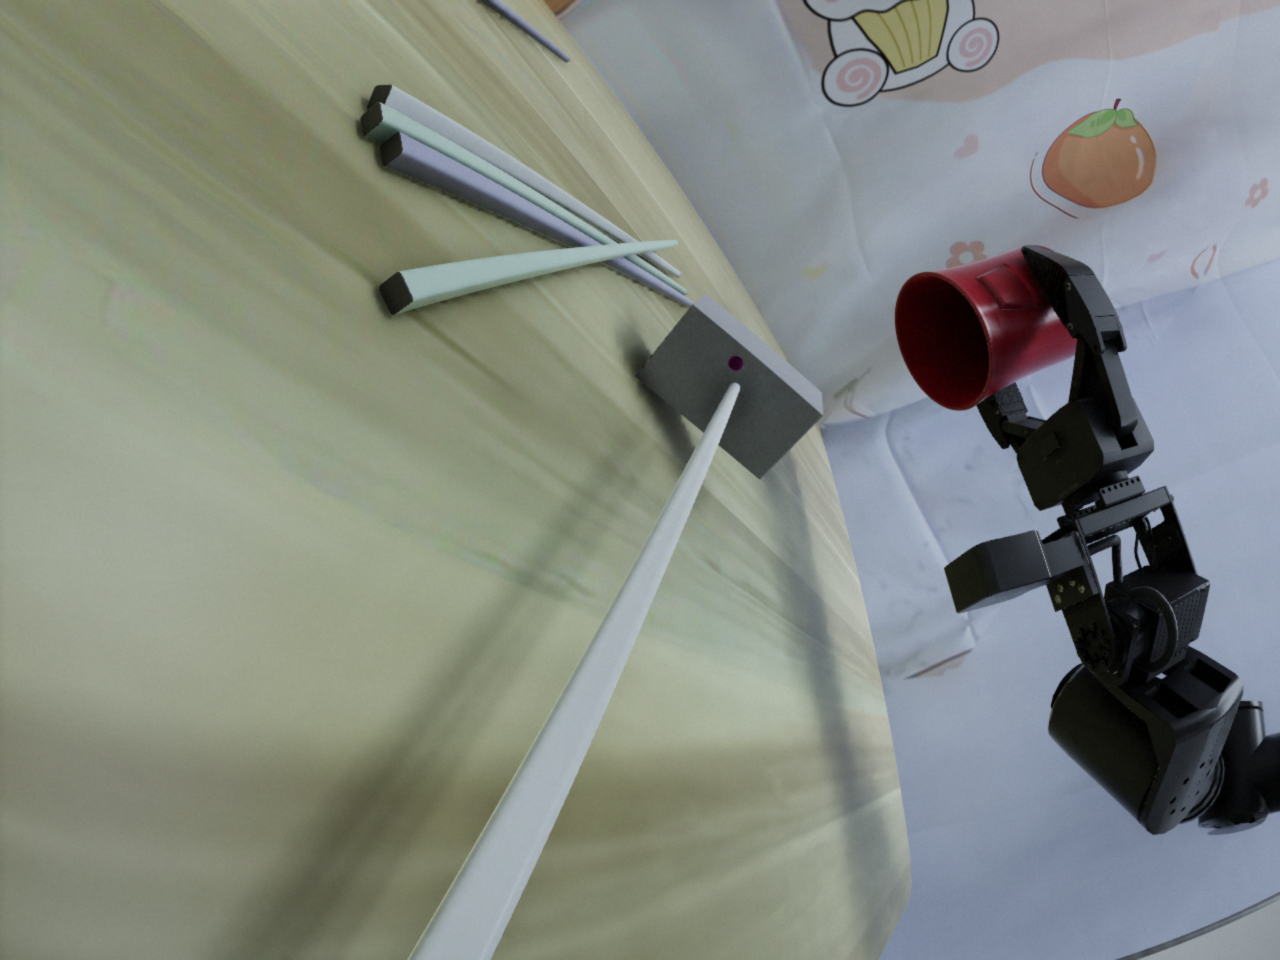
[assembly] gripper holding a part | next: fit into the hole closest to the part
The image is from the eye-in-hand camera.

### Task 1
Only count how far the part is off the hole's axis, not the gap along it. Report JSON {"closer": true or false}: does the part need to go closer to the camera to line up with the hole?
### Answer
{"closer": true}
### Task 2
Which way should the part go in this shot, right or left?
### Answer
It should go left.
